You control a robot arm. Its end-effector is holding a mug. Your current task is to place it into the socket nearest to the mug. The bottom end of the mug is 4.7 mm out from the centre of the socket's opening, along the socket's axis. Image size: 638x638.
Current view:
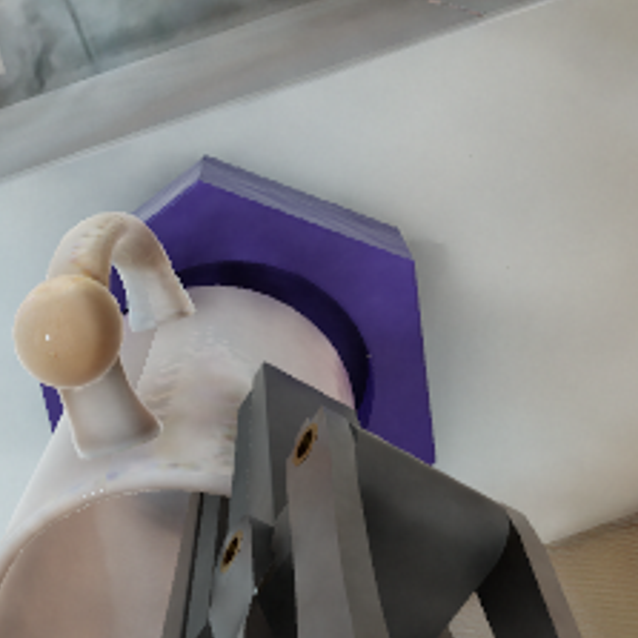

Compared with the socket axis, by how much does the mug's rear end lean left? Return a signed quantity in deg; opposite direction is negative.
1

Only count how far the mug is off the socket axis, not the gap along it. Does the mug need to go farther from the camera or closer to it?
Closer to the camera, by 3.4 mm.

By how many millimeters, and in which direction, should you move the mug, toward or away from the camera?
3.4 mm toward the camera

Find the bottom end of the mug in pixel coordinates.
(217, 407)

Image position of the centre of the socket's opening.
(235, 391)

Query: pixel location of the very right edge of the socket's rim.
(373, 403)

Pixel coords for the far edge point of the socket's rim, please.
(224, 511)

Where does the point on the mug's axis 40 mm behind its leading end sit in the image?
(205, 487)

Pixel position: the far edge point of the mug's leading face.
(207, 521)

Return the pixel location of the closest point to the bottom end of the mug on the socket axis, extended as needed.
(234, 399)

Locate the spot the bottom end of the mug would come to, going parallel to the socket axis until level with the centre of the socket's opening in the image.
(218, 400)

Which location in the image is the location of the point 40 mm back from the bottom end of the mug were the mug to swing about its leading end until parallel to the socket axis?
(208, 487)
